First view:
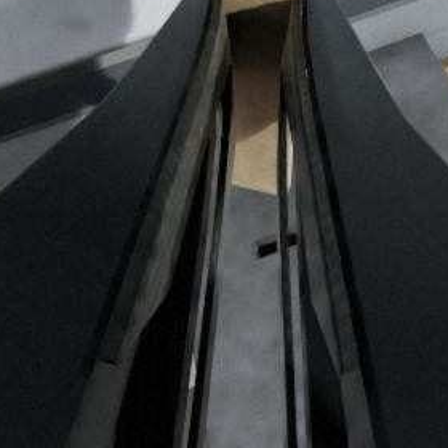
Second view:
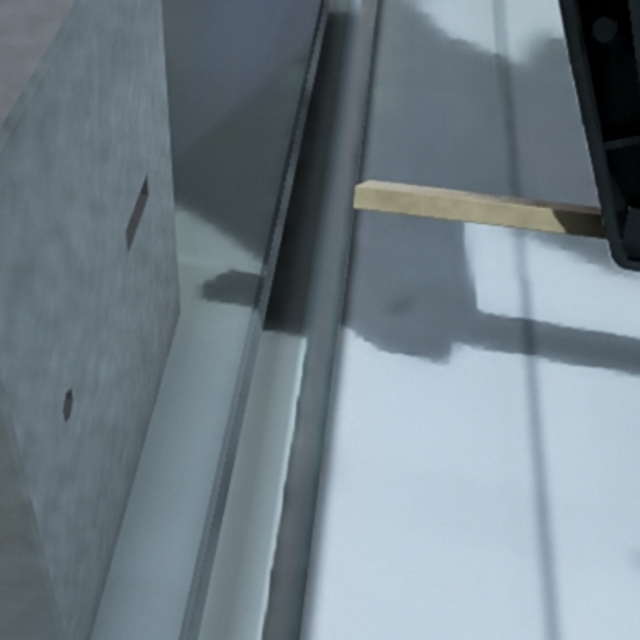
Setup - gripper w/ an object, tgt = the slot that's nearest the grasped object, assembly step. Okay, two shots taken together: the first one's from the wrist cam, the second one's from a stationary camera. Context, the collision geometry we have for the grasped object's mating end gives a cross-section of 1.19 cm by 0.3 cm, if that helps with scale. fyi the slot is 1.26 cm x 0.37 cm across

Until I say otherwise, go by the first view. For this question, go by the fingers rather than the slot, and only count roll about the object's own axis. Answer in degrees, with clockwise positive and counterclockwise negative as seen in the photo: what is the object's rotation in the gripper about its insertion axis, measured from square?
+14°
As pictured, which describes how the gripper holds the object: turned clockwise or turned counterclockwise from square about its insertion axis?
It's held turned clockwise from square.
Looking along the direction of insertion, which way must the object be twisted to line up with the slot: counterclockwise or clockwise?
counterclockwise
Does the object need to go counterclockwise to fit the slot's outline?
Yes
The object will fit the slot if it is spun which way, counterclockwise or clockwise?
counterclockwise
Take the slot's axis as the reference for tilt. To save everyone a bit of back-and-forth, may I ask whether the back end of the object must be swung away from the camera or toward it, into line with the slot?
Away
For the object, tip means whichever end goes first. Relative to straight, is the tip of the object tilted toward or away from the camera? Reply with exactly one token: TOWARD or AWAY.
AWAY
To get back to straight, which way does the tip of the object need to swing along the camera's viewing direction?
Toward the camera
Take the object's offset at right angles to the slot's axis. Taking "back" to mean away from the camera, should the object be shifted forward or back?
back
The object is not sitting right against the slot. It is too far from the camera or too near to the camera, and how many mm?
Too near to the camera, by 6 mm.
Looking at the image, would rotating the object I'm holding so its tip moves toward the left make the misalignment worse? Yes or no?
Yes
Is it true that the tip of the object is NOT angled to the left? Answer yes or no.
no
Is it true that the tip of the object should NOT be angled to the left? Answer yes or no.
yes
